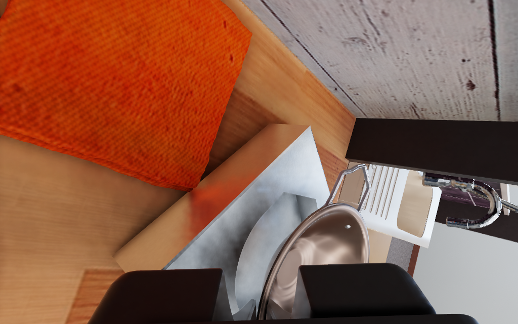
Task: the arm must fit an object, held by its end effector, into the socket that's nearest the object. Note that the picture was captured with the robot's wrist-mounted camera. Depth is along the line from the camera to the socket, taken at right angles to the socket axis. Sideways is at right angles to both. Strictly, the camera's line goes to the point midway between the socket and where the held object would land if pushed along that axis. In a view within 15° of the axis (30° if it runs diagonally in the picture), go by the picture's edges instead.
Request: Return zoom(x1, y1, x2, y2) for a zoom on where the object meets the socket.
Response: zoom(170, 114, 380, 324)
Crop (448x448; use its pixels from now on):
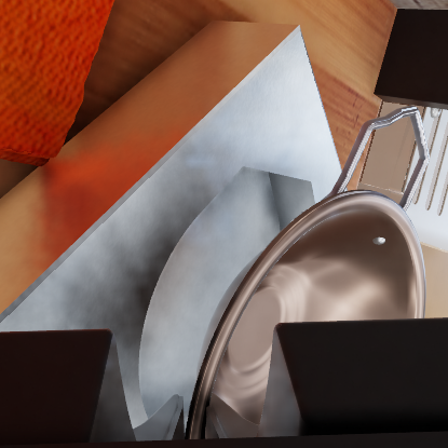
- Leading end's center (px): (253, 328)
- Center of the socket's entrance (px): (244, 308)
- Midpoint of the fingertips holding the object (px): (192, 408)
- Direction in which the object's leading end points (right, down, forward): [-0.64, -0.12, 0.75]
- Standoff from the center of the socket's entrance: 0.34 cm
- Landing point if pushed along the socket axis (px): (244, 324)
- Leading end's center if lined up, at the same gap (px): (253, 312)
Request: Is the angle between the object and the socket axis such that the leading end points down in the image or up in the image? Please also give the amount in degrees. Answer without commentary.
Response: Up, 1 deg
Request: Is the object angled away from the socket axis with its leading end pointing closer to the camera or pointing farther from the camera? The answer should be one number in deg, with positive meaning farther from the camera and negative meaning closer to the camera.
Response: 4
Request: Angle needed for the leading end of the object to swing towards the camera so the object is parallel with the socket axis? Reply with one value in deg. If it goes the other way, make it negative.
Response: 4
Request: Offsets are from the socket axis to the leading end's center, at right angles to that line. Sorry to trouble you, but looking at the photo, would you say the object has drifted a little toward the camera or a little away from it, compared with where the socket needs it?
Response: away
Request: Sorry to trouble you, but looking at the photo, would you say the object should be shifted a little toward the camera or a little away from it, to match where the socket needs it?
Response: toward
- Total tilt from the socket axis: 4 deg
